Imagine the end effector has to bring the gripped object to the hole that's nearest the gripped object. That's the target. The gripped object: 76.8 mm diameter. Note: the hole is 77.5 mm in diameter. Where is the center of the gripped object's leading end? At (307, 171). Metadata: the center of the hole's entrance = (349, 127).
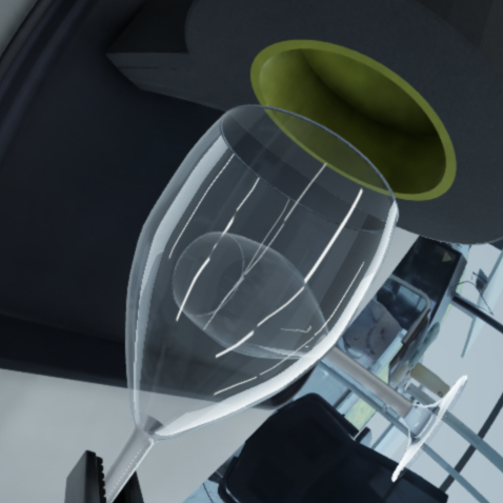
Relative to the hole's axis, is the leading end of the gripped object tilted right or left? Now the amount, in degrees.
left, 1 degree
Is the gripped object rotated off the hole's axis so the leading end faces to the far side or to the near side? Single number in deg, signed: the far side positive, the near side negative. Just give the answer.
0
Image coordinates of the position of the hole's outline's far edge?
(327, 162)
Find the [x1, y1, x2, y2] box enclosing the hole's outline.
[259, 49, 445, 194]
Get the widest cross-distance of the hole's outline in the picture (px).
212 px
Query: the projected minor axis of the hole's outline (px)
103 px
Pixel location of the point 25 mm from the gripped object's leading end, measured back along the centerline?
(275, 226)
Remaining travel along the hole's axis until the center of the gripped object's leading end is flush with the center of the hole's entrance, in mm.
28.1 mm
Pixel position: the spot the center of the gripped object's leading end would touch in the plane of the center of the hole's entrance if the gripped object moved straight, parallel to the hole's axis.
(340, 119)
